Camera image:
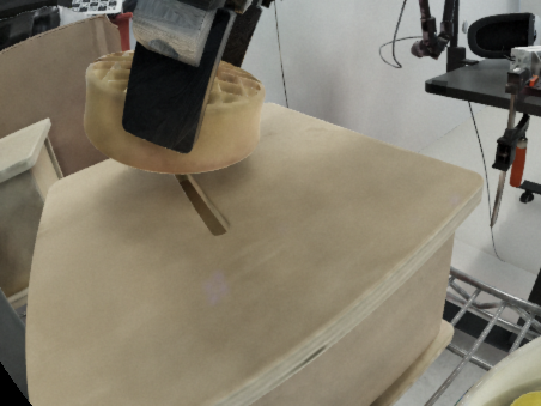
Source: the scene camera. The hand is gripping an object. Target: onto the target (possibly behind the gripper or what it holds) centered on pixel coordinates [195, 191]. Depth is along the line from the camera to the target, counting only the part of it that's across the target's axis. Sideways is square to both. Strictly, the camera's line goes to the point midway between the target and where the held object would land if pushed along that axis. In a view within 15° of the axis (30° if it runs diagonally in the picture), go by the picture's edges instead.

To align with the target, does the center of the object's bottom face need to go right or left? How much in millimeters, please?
Right, 1 mm
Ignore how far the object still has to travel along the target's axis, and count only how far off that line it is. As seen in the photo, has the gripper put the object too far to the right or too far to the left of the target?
It has put it too far to the left.
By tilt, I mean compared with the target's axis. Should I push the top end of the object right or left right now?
Left
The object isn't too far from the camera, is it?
Yes, it is.
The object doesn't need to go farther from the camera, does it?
No, it doesn't.
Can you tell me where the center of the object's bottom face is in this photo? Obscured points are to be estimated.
(171, 126)
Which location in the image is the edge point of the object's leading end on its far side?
(167, 95)
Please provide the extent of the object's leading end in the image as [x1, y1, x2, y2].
[85, 94, 256, 177]
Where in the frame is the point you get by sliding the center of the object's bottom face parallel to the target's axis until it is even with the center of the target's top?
(185, 172)
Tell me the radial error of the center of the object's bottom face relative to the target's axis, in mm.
18 mm
